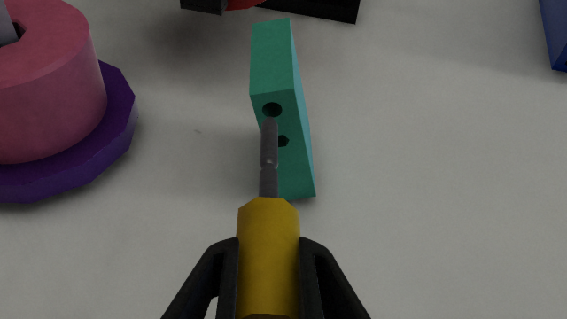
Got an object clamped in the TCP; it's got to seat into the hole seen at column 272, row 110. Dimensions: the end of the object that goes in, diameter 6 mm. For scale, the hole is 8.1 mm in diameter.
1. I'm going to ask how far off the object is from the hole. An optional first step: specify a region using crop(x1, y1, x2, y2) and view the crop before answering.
crop(180, 30, 340, 190)
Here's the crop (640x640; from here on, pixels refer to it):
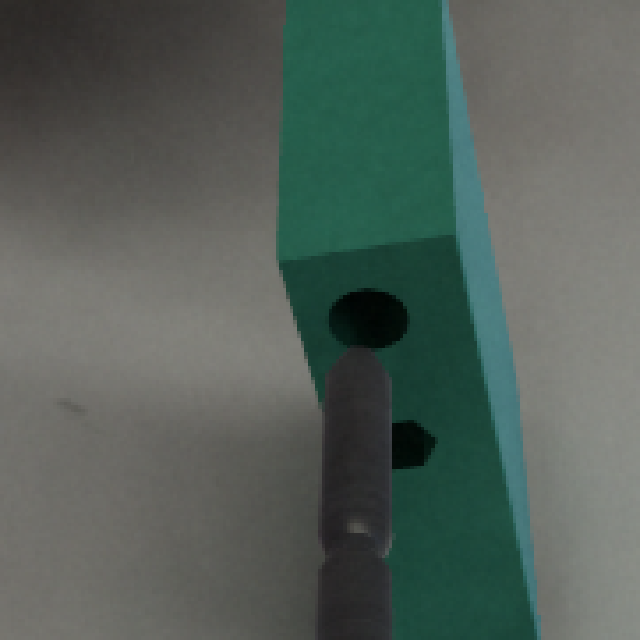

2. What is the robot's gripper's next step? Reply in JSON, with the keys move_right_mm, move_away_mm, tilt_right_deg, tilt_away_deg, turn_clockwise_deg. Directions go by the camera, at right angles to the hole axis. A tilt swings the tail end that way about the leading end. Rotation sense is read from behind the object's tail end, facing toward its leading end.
{"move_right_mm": 1.0, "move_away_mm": 10.0, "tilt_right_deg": 1, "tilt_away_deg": 7, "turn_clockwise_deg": 0}
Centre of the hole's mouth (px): (368, 320)
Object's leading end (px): (358, 359)
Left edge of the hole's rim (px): (327, 321)
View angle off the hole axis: 41.0°
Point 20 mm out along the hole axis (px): (370, 463)
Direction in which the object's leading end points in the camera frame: [-0.01, -0.65, 0.76]
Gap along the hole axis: 17 mm
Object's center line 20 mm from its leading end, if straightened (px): (360, 522)
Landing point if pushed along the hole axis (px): (357, 241)
